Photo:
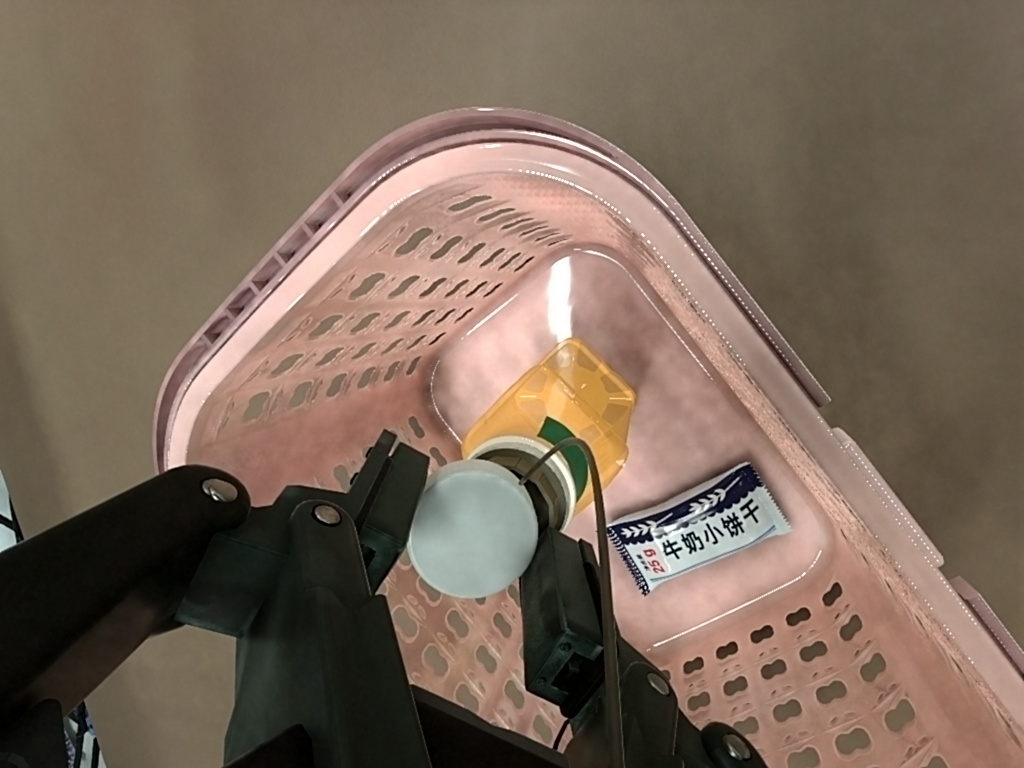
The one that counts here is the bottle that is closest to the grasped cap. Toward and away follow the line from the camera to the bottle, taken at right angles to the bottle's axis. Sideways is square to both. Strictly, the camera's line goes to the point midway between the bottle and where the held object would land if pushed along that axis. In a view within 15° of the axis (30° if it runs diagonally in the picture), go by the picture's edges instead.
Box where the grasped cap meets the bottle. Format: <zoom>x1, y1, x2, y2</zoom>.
<zoom>390, 380, 630, 620</zoom>
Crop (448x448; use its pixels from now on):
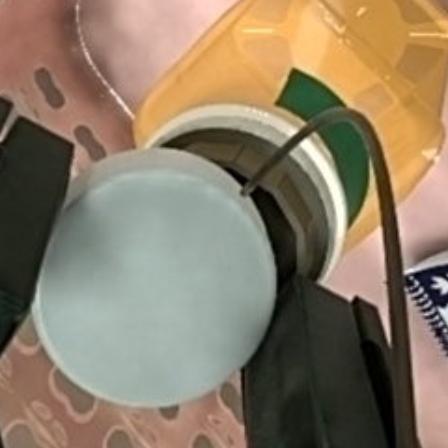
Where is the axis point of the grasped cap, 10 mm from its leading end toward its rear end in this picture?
(154, 285)
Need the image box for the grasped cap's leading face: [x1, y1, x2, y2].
[31, 147, 267, 376]
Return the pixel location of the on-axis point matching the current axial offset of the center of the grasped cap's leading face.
(196, 275)
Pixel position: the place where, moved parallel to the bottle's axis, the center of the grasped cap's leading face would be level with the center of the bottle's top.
(169, 237)
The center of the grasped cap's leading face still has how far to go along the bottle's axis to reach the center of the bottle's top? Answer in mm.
9.7 mm
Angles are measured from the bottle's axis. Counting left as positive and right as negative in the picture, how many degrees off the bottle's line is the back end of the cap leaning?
-14°
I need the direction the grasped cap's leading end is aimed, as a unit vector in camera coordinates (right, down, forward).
[-0.13, -0.09, 0.99]
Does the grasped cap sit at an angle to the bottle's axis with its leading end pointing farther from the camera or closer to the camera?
farther
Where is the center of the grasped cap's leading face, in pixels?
(151, 263)
